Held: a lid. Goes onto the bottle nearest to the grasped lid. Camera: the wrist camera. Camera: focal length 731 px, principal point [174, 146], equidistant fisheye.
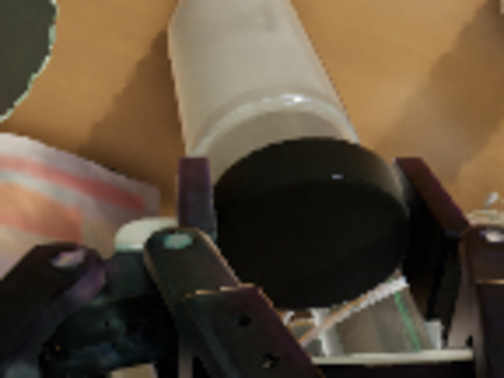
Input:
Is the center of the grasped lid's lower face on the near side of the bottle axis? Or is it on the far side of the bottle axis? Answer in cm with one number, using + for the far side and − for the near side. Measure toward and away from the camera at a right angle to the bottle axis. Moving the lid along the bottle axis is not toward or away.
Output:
-0.01
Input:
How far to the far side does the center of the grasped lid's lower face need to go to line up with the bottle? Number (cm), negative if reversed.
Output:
+0.01
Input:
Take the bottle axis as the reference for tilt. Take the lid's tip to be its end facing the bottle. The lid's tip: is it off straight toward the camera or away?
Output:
Toward, by 3°.
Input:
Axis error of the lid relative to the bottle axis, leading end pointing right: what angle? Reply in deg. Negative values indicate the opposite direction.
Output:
+8
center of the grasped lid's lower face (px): [305, 211]
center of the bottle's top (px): [278, 173]
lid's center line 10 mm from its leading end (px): [309, 244]
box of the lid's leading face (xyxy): [205, 135, 402, 273]
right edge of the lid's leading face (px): [402, 189]
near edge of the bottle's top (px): [255, 104]
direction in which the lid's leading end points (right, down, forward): [0.03, -0.67, 0.75]
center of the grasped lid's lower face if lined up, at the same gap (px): [291, 215]
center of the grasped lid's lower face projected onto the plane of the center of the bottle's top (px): [290, 169]
